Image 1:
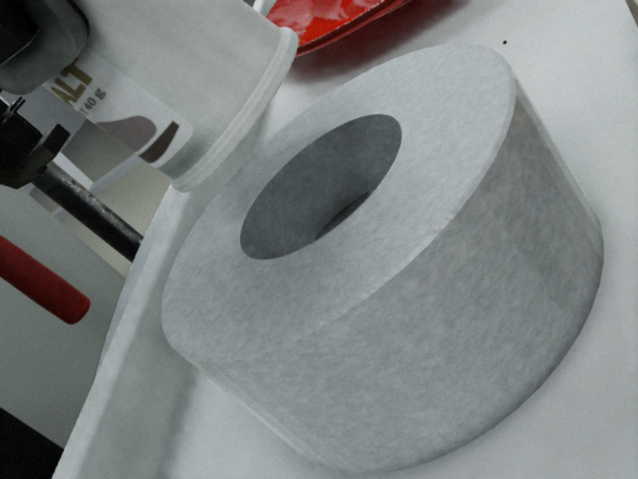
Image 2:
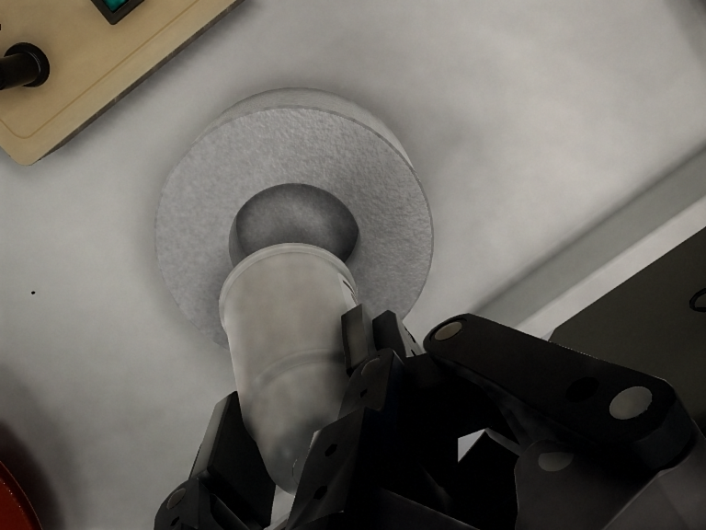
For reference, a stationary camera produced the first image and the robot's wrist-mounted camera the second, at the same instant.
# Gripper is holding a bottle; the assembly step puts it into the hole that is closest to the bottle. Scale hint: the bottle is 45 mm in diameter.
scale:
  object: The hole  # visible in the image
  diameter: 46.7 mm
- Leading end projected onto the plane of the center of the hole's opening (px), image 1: [295, 179]
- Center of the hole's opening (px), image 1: [316, 183]
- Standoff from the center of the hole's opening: 22 mm

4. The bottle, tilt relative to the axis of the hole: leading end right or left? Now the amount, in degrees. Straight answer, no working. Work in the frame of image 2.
10° left

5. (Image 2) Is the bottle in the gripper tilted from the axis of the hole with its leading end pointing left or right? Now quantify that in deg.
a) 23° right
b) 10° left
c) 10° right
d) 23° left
b
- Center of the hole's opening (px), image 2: [295, 247]
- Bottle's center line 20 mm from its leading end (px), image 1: [164, 58]
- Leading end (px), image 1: [237, 113]
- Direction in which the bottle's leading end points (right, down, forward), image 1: [0.75, 0.53, 0.40]
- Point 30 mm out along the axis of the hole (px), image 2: [291, 282]

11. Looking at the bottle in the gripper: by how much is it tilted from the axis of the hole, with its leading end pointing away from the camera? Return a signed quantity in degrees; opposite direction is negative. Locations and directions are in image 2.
-6

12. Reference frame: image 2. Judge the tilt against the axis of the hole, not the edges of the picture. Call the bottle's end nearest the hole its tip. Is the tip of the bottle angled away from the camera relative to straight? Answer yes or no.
no

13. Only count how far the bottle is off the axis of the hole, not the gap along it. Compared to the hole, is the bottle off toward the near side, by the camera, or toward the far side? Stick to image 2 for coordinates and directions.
Toward the far side, 11 mm.

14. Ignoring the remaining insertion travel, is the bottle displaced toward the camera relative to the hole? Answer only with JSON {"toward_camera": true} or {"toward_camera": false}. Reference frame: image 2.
{"toward_camera": false}
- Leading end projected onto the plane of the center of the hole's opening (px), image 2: [292, 275]
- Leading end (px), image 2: [288, 302]
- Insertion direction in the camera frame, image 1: [0.60, 0.66, 0.46]
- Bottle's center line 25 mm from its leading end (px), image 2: [298, 349]
